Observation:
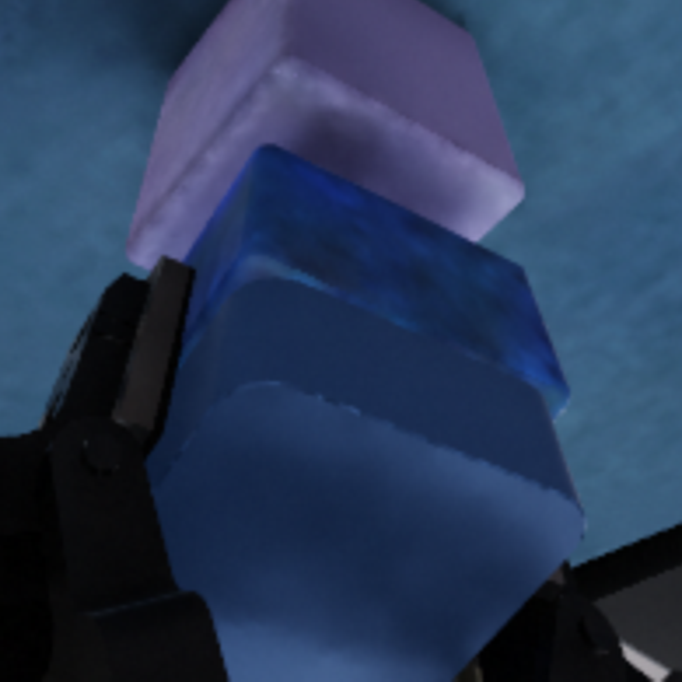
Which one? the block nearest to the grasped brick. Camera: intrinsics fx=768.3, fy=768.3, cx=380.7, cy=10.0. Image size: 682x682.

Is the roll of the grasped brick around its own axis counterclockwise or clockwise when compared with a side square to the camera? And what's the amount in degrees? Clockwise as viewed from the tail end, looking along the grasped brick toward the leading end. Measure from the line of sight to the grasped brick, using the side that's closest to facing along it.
31° clockwise
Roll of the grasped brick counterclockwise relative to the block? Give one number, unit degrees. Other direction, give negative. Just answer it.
4
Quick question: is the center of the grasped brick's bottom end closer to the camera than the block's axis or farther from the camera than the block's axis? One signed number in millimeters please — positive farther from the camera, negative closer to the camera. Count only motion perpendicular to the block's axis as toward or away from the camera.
0.2
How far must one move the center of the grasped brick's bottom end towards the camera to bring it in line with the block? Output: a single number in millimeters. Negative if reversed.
0.2
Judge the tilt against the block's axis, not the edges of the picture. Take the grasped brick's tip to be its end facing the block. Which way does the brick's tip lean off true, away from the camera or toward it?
Away
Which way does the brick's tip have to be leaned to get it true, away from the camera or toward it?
Toward
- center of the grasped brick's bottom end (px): (321, 320)
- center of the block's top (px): (325, 231)
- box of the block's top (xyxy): [122, 64, 528, 357]
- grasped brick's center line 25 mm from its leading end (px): (322, 422)
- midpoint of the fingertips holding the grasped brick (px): (320, 370)
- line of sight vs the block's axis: 47°
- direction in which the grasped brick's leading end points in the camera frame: [-0.08, -0.35, 0.94]
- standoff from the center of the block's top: 24.2 mm
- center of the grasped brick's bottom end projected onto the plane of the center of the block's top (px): (320, 232)
